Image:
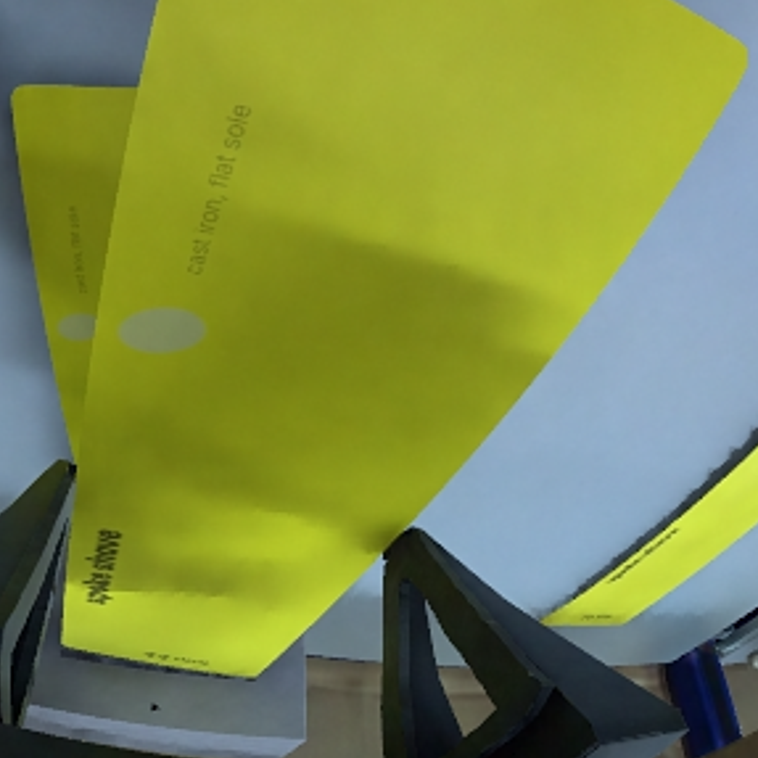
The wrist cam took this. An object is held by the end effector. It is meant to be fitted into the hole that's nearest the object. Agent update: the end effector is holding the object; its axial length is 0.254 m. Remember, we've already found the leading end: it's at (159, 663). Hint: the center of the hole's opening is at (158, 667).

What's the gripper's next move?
Tilt the object's tail end 3.1° left and 2.3° to the far side, pivoting on its leading end. Then guide it straight in.

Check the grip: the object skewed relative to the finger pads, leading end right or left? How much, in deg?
0.1° left
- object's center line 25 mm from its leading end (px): (169, 646)
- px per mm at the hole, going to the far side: 2.3
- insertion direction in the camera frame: [-0.24, 0.77, 0.59]
